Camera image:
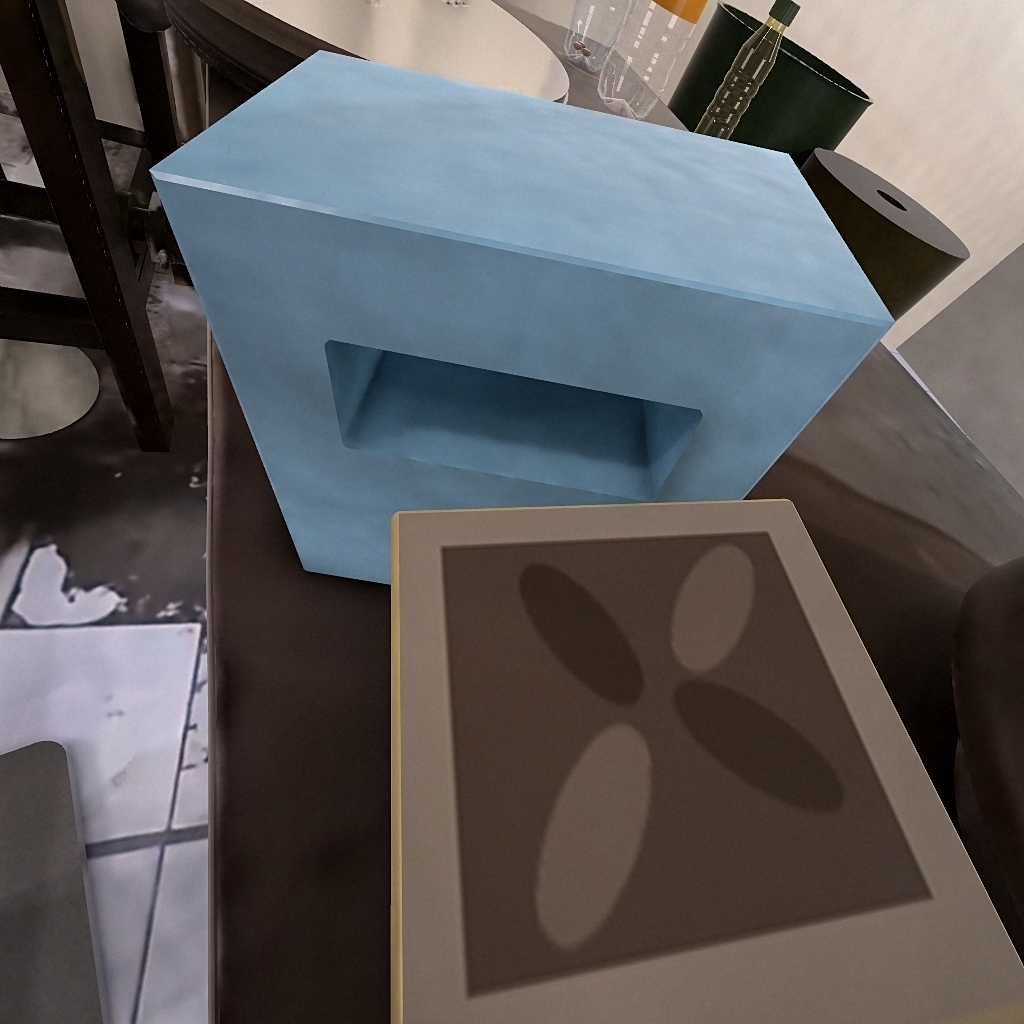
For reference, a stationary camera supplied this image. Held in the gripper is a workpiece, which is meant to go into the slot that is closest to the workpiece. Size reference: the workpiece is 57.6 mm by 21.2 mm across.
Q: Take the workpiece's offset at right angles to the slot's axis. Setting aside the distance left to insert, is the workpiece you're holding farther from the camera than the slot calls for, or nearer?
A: Farther

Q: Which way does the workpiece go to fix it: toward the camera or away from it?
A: Toward the camera, 3.0 mm.

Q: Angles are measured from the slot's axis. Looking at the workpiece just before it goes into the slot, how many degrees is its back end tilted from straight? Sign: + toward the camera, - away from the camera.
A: -6°

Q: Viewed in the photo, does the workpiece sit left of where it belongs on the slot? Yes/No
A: No

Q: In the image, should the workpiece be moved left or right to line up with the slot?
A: Left

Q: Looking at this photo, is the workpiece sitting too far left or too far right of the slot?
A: It's sitting too far right.

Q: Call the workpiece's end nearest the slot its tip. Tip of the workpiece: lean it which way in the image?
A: Right
